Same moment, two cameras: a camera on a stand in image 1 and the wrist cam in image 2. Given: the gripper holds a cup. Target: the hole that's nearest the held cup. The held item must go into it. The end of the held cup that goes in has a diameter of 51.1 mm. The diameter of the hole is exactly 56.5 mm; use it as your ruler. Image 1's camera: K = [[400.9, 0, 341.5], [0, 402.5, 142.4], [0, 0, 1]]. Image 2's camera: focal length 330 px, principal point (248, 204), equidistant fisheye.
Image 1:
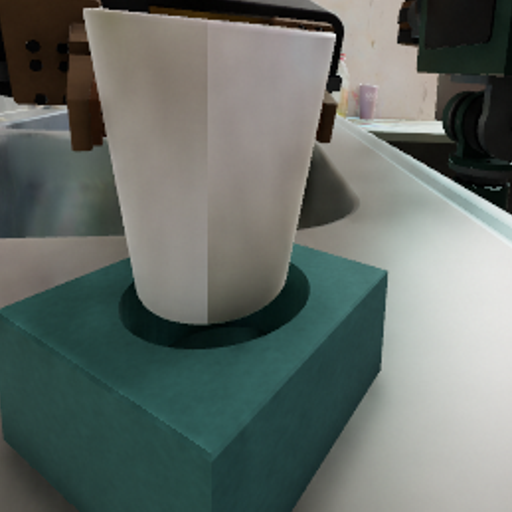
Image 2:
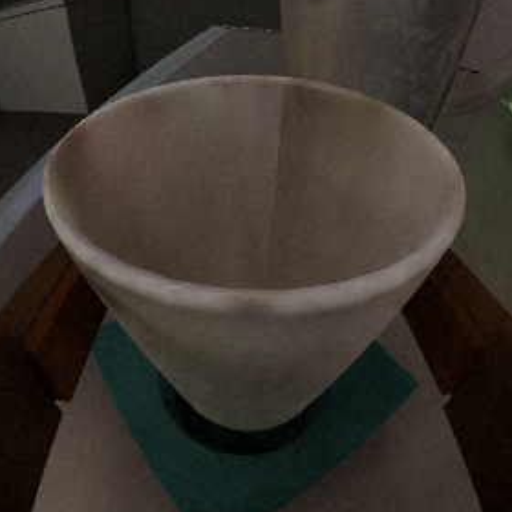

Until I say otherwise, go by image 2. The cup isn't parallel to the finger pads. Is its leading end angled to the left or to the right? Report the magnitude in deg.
0°
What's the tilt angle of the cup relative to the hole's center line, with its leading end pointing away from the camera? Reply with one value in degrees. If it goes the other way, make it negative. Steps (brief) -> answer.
If it were straight, the cup would be seen about 19° from end-on
It's seen about 25° from end-on
Its upper end leans 25 - 19 = 6° further from the camera, so its leading end points nearer to the camera
So: -6
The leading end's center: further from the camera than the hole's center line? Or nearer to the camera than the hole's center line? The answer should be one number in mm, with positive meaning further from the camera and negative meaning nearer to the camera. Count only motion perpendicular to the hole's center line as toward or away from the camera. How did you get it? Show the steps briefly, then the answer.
Image 2: leading end at (249, 364), hole at (243, 369)
Image 1: leading end at (215, 276), hole at (220, 288)
Let g be the gap along the axis, d the offset away from image 2's camera, and s the offset to the right in image 2
s ≈ 1.6 mm
In image 2 it looks 1.6 mm out along the axis: 0.3 g + 0.95 d - 0.02 s = 1.6
In image 1 it looks 3.8 mm out along the axis: 0.87 g - 0.48 d - 0.07 s = 3.8
Solving: g = 4.6 mm, d = 0.3 mm
So: 0.3
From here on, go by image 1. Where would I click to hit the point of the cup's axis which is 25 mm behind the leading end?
(216, 201)
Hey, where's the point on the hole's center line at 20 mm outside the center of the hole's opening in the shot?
(220, 228)
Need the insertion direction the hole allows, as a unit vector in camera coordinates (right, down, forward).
[-0.05, 0.98, 0.17]
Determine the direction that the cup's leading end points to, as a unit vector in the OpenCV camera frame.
[-0.10, 0.96, 0.26]
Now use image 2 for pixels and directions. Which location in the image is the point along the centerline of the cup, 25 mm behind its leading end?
(250, 323)
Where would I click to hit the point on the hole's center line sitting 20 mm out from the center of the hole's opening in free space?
(244, 347)
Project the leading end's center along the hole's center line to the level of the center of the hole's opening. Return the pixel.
(248, 368)
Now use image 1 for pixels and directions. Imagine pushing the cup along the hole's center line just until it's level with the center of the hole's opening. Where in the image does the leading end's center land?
(215, 289)
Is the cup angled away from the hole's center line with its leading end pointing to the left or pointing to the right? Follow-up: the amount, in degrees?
Left, 1°
